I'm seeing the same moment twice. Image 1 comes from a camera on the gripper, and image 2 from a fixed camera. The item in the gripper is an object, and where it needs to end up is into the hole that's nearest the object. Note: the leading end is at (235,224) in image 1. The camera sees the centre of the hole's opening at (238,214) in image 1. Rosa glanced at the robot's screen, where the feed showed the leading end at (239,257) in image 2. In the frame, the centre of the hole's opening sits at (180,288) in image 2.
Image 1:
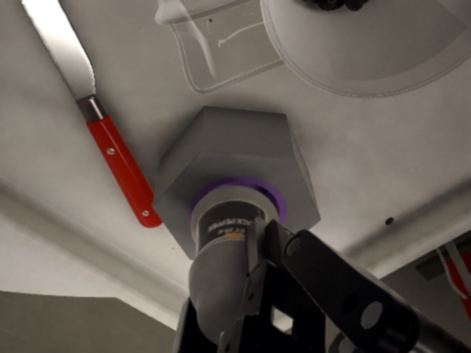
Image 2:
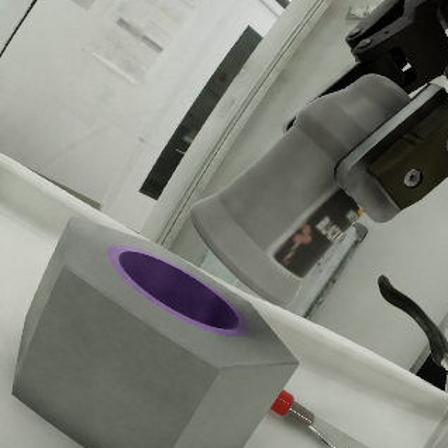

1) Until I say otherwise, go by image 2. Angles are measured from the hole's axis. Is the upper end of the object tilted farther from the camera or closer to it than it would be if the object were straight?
closer
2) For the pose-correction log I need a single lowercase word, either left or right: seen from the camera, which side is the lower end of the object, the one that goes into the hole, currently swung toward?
left
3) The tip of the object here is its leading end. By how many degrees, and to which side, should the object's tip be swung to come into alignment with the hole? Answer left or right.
13 degrees, right
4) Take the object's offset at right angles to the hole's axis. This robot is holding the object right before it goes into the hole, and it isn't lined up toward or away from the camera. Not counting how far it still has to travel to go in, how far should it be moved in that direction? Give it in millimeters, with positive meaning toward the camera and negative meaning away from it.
-3.5 mm
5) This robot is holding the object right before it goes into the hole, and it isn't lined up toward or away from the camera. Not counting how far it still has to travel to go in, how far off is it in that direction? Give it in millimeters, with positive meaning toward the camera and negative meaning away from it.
+3.5 mm
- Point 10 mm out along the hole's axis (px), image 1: (238,227)
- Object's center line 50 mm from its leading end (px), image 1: (235,287)
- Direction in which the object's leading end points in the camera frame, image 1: [0.00, -0.42, 0.91]
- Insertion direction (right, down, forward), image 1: [-0.03, -0.62, 0.78]
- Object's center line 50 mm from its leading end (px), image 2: (353,146)
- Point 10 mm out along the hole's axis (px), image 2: (194,262)
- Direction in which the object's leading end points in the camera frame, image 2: [-0.72, 0.69, 0.10]
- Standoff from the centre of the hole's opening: 19.8 mm
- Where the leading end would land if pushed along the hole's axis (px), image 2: (208,308)
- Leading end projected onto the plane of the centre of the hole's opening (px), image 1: (234,198)
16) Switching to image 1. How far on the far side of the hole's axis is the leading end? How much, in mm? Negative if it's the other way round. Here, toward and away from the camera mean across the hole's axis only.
-11.8
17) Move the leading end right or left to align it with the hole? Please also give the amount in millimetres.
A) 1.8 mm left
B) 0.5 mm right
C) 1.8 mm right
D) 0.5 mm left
C
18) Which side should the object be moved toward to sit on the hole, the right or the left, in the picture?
right
